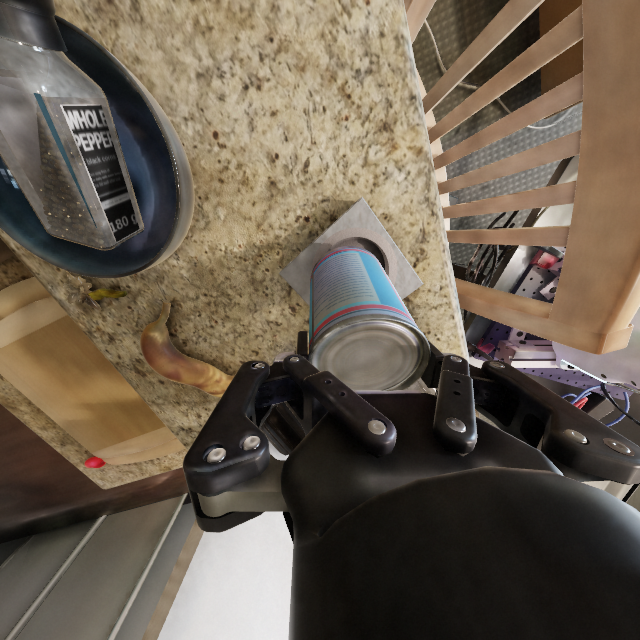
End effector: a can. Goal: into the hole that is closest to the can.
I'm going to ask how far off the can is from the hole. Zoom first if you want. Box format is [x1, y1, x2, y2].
[280, 210, 470, 400]
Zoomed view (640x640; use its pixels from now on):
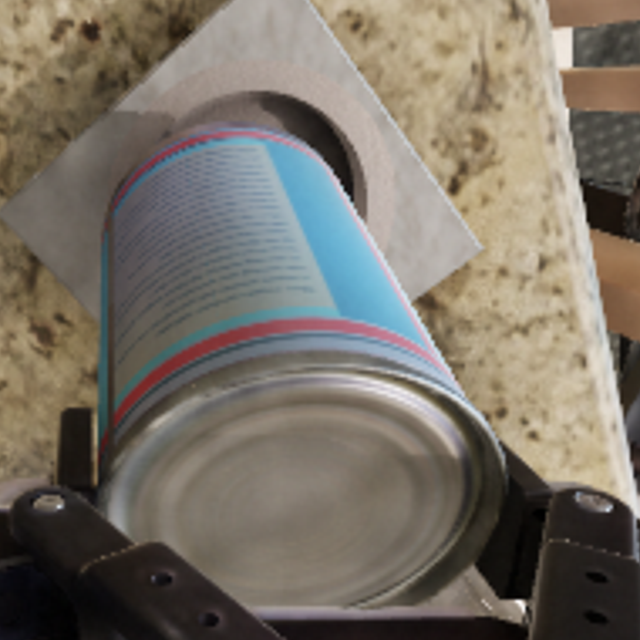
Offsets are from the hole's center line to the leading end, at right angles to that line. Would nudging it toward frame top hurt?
No
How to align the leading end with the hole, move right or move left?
right
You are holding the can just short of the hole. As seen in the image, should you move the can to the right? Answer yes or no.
Yes
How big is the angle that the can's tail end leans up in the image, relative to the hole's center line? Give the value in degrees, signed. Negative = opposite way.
-15
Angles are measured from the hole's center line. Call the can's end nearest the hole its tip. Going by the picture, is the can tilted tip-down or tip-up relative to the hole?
tip-up
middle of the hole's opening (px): [249, 214]
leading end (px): [222, 238]
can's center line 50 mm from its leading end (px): [246, 332]
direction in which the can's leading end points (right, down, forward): [-0.03, -0.60, 0.80]
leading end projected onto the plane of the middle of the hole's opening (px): [218, 226]
